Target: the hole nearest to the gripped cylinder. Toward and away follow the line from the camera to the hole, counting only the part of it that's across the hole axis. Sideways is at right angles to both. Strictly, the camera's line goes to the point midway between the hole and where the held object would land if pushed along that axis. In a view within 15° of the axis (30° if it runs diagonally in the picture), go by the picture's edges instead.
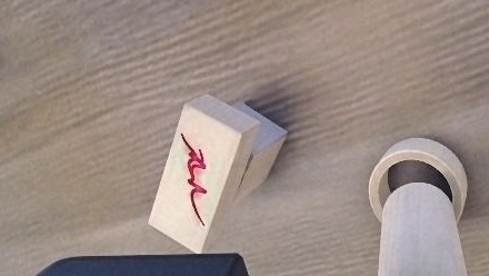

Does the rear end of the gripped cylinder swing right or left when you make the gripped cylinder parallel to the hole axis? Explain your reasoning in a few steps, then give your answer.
Leading end at x=418, y=215
30 mm back along its center line: x=421, y=260
If it were straight, that would be at x=400, y=258
The difference has a component of 20.0 px right
At about 2.87 px/mm, that's 20.0 / 2.87 = 7.0 mm
Its rear end leans asin(7.0 / 30) = 13° that way, so its leading end points left
=> Left

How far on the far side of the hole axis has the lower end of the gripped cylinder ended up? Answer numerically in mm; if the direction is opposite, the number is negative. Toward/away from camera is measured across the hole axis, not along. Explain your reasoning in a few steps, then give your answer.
Leading end at x=418, y=215, hole at x=414, y=196
Gap along the axis ≈ 5.3 mm
Pushed straight in, it lands at x=420, y=209
Its miss has a component of 8.4 px away from the camera
Scale that way ≈ 2.09 px/mm
Offset = 8.4 / 2.09 = 4.0 mm
=> 4.0

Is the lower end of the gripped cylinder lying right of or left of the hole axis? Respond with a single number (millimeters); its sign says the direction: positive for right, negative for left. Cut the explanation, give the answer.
4.7

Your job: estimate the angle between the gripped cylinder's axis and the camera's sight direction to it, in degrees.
30°
